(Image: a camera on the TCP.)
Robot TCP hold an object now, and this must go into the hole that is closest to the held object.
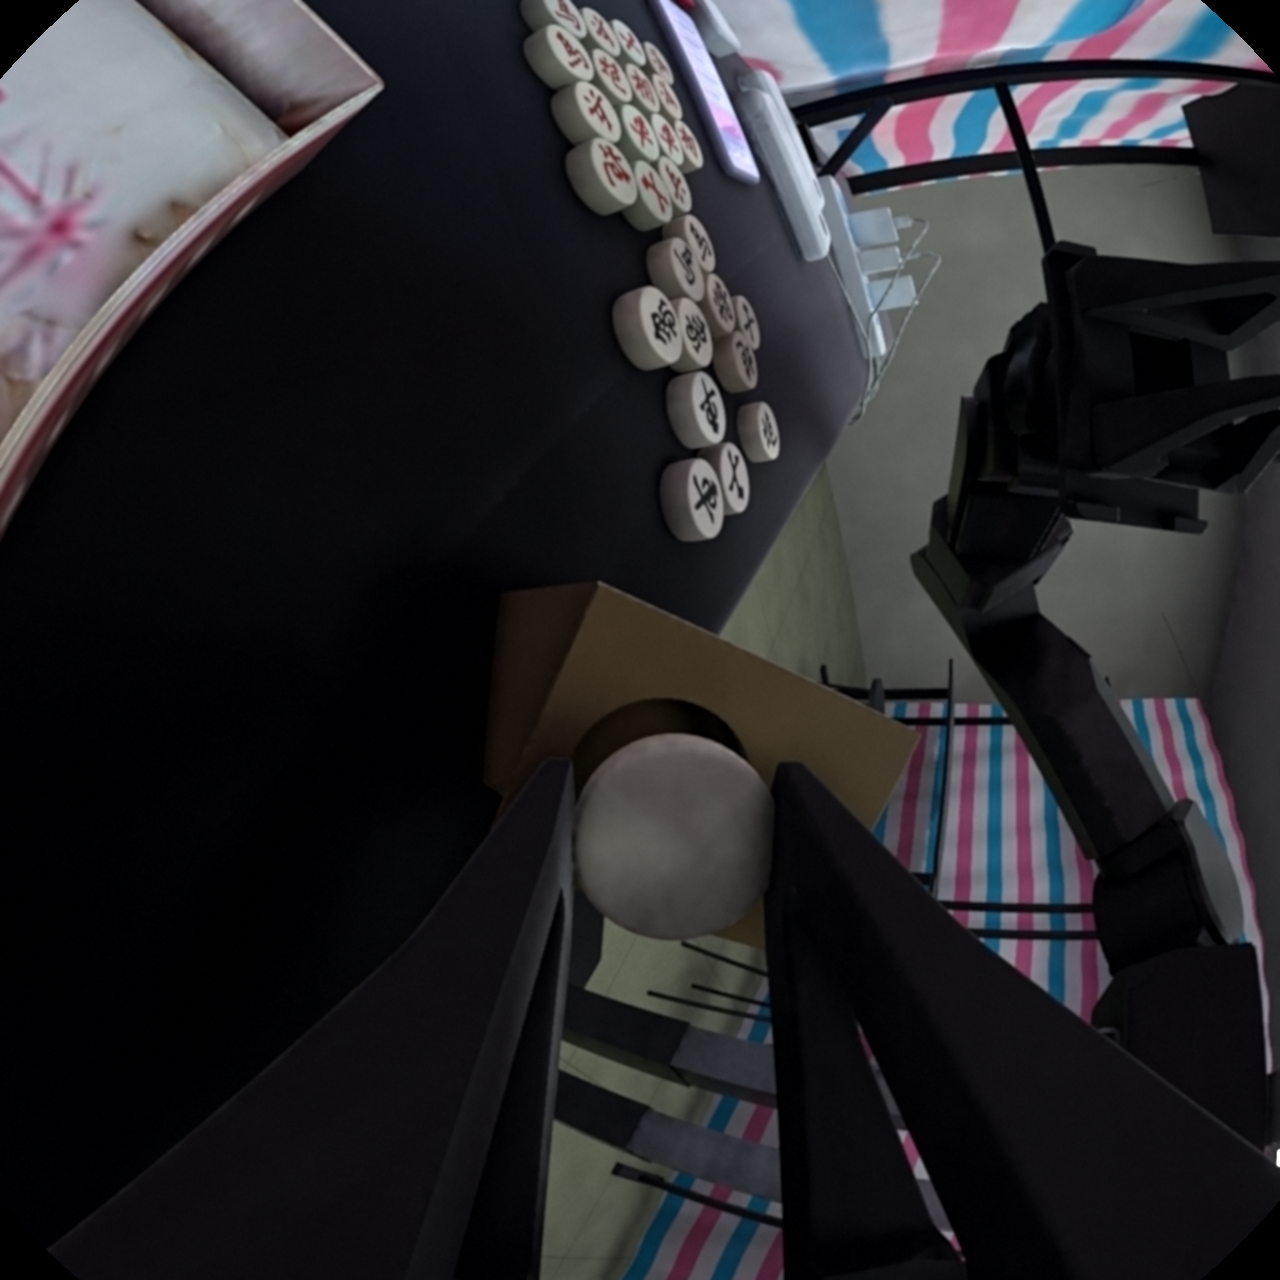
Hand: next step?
Swing the object's rear end 10.3° away from the camera, pivoting on its leading end. Shift the object 4.0 mm towards the camera. Then push it straight in.
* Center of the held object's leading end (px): (672, 826)
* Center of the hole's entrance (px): (659, 789)
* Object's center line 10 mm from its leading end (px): (677, 846)
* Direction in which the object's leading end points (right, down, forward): [-0.01, 0.07, 1.00]
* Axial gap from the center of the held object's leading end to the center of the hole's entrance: 4.5 mm
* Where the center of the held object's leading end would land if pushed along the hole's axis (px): (668, 813)
